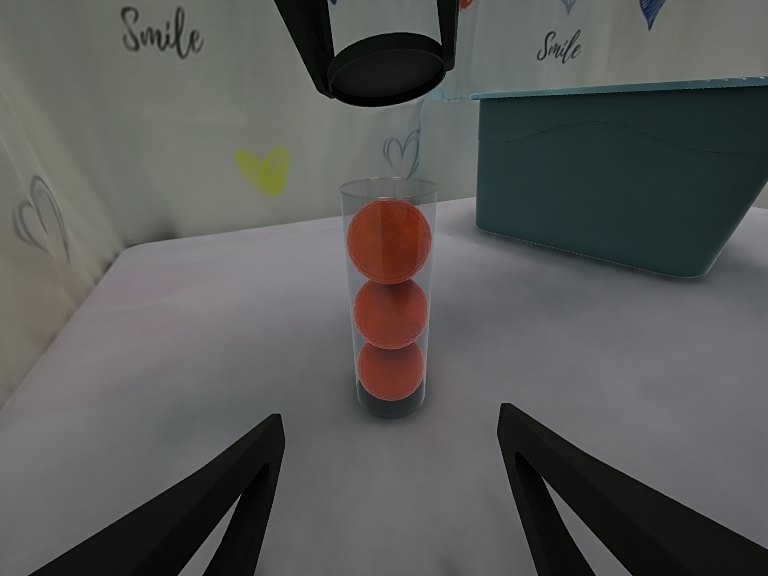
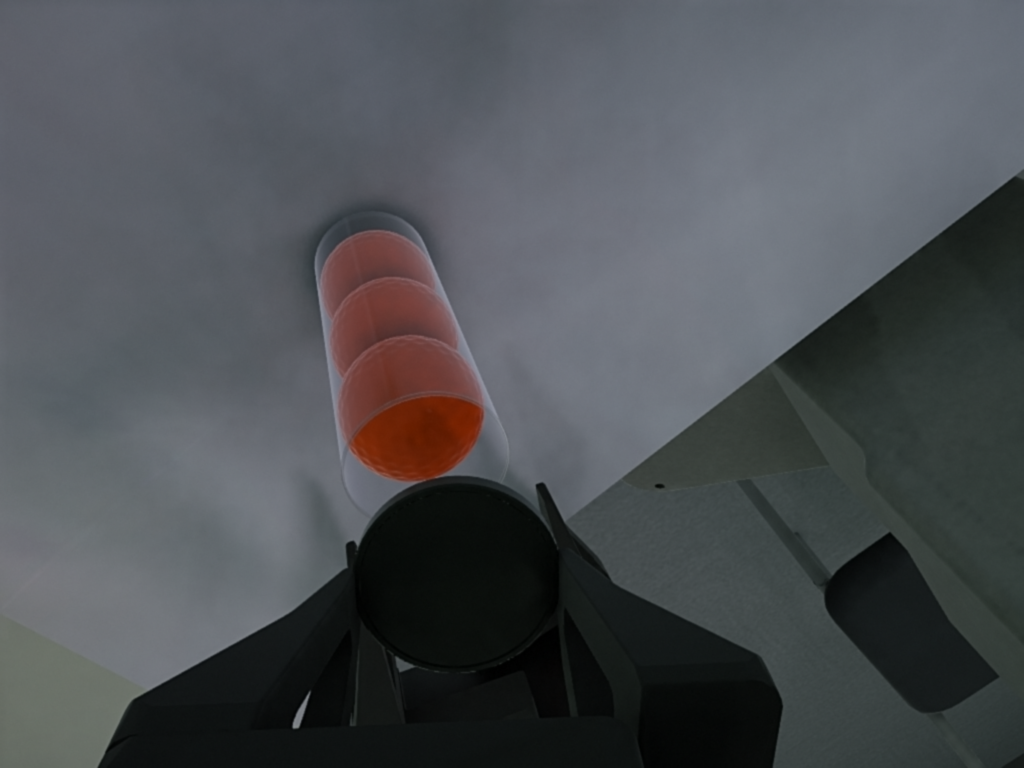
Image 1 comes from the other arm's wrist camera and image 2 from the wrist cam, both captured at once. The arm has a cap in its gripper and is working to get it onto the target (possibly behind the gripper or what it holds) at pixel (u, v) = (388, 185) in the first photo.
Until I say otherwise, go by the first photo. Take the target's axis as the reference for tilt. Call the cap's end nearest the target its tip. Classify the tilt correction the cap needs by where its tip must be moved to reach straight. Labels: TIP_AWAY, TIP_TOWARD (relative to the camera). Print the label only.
TIP_AWAY
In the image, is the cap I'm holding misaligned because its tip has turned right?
Yes
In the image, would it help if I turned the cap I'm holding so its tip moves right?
No
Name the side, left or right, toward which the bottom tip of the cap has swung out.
right
